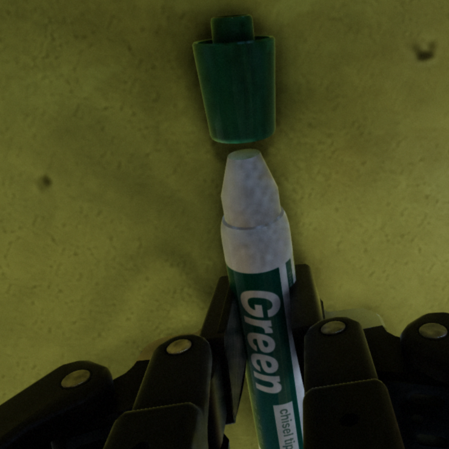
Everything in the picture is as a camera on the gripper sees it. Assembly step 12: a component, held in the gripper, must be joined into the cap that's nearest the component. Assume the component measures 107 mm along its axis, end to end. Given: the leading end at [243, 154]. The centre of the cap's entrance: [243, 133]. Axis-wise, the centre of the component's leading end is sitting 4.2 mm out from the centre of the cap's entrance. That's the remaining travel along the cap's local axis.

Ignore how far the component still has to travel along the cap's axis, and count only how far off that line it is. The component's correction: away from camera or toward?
Away from the camera.
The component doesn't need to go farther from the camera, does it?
Yes, it does.
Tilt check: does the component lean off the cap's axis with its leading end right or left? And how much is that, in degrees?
left, 3°
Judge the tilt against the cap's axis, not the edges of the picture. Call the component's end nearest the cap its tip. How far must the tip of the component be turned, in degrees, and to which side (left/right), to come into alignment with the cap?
3 degrees, right
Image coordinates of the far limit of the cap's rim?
[242, 126]
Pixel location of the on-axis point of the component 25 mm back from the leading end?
[257, 244]
